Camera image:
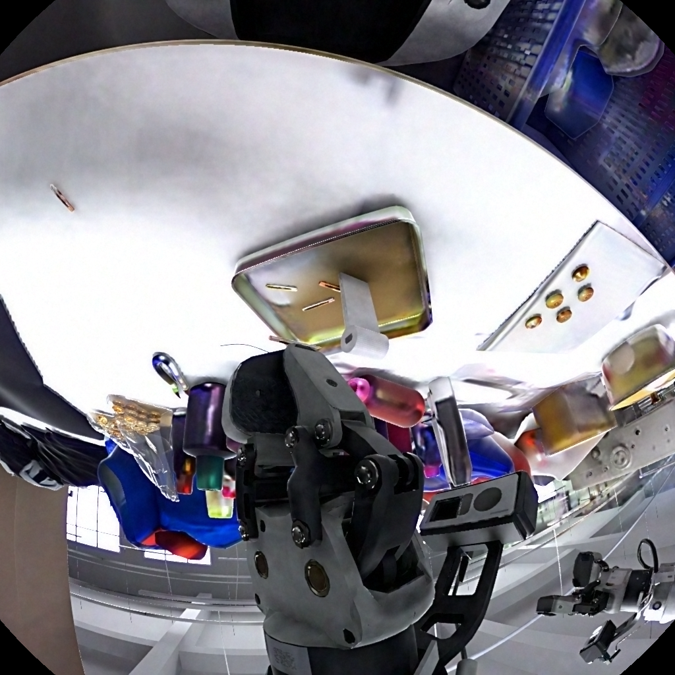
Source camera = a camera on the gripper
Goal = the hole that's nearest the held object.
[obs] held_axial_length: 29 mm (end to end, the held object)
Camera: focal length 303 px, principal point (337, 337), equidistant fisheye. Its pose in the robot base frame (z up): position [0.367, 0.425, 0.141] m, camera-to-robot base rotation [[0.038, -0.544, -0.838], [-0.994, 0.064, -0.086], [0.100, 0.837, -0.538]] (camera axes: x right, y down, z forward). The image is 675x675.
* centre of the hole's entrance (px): (348, 338)
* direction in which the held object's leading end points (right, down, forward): [0.77, 0.21, 0.61]
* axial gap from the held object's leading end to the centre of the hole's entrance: 18.5 mm
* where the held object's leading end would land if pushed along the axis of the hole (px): (350, 357)
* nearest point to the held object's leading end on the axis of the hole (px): (319, 330)
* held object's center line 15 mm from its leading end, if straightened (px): (293, 343)
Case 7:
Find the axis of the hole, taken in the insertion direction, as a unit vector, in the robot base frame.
[-0.52, -0.85, 0.00]
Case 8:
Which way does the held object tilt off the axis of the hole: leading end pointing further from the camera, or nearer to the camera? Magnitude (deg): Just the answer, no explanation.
6.6° further
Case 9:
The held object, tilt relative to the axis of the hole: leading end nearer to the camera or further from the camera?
further
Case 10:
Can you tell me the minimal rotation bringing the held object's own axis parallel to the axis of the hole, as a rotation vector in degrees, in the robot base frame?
[-4, 2, 5]
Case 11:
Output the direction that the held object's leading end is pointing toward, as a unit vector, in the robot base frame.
[-0.59, -0.80, -0.07]
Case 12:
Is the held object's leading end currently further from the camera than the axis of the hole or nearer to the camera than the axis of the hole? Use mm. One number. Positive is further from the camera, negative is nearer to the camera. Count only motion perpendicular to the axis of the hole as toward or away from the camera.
-6.2
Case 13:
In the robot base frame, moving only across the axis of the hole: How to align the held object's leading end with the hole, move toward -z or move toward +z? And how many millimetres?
11.1 mm -z
